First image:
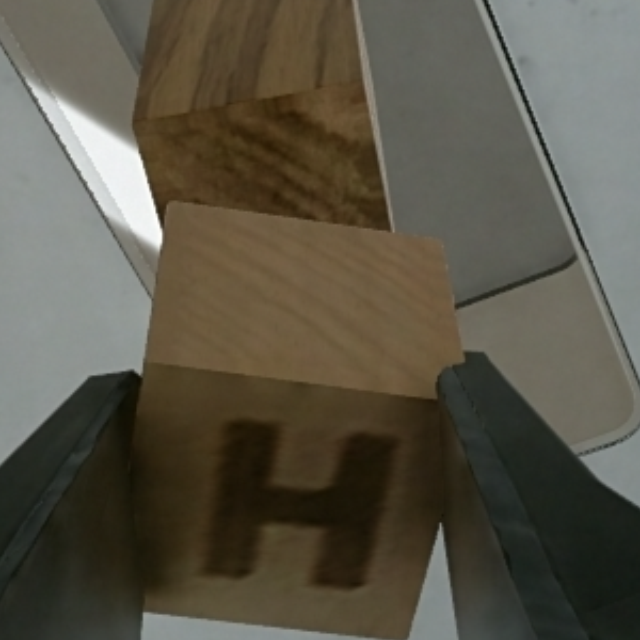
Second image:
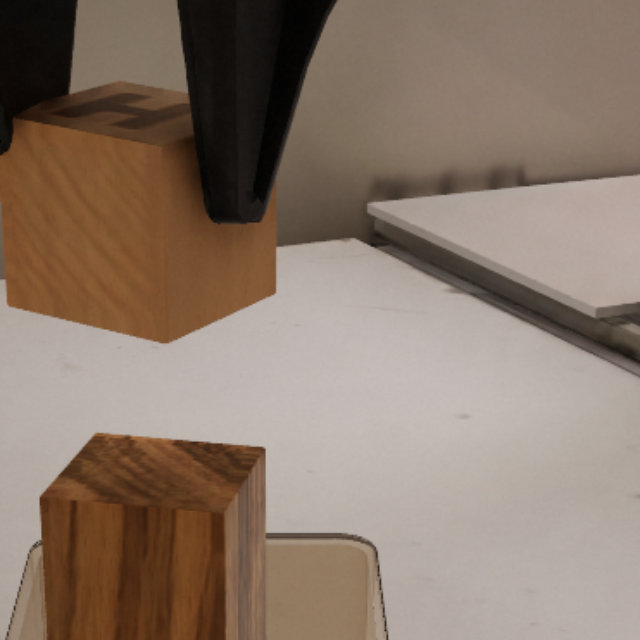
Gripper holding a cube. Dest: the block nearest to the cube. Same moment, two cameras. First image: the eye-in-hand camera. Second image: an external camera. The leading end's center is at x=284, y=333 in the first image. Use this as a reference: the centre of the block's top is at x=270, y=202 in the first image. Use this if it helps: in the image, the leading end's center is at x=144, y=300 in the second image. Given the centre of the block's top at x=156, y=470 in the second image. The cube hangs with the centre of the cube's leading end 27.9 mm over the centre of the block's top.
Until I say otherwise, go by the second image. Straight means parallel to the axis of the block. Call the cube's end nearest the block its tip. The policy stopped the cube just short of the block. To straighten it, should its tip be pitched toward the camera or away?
Its tip should be pitched toward the camera.
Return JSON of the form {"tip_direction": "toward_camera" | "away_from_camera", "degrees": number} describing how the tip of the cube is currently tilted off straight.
{"tip_direction": "away_from_camera", "degrees": 2}
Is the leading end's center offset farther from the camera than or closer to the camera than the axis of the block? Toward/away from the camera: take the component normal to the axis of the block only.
Farther
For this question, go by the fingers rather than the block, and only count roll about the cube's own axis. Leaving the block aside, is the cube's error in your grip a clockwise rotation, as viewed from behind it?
Yes
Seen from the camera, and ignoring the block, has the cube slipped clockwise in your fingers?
Yes
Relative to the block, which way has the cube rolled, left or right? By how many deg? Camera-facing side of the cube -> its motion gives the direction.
21° left
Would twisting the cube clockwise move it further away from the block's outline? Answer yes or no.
Yes
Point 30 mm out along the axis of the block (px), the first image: x=270, y=341
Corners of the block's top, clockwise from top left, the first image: x=128, y=121, x=365, y=78, x=402, y=278, x=183, y=316
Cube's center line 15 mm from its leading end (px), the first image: x=284, y=415
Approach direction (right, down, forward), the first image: [-0.03, -0.50, 0.87]
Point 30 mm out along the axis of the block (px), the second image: x=151, y=289
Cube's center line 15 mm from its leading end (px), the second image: x=141, y=206
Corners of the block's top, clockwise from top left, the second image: x=94, y=430, x=267, y=445, x=224, y=513, x=36, y=496
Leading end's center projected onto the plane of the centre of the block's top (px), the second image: x=149, y=467
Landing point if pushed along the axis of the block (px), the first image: x=282, y=205
